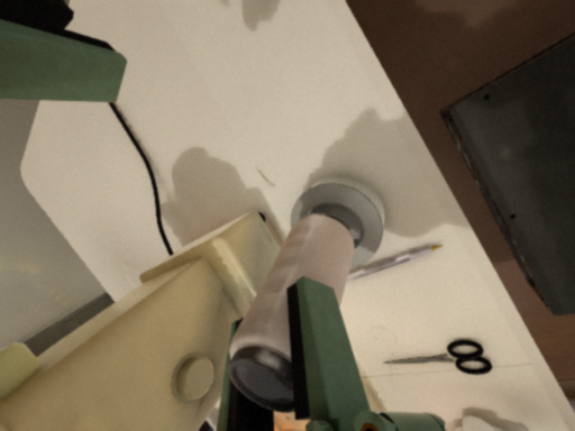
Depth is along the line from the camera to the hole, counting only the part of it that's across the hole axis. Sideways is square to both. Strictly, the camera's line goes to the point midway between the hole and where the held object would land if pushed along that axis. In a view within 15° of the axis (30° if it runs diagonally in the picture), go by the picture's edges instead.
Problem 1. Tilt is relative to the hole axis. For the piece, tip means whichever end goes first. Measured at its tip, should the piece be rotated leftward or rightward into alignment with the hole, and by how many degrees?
Rightward, 5°

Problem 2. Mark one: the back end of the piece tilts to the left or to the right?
right

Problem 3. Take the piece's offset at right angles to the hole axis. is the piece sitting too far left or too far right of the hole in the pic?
too far left
